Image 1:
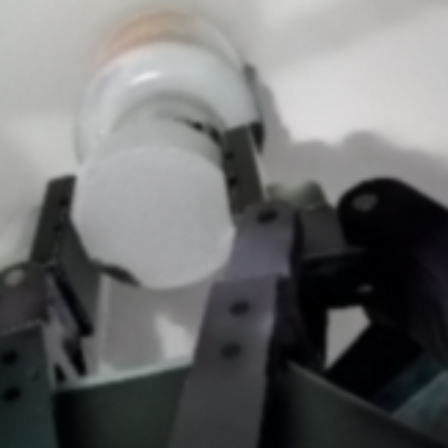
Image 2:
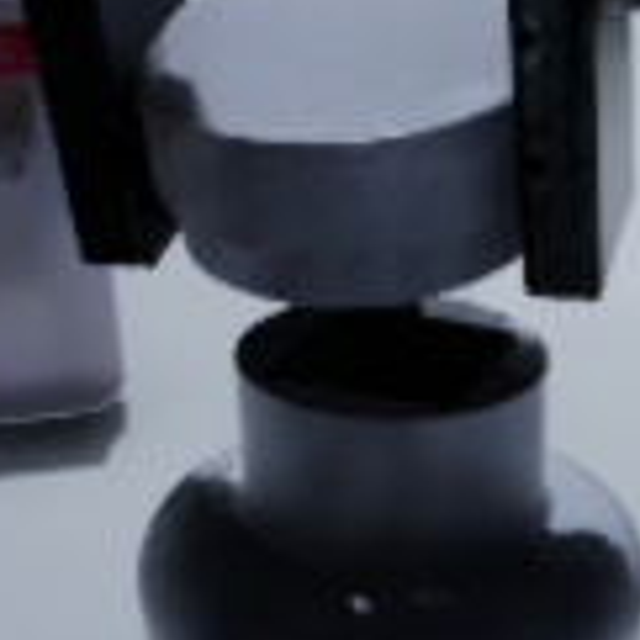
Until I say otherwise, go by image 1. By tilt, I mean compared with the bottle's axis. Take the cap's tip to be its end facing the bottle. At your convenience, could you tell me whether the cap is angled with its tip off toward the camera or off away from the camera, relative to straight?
Toward
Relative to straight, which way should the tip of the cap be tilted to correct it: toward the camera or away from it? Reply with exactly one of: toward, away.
away
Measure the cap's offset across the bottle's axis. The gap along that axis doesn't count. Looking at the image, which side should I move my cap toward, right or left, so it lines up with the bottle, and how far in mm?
Right, 3.0 mm
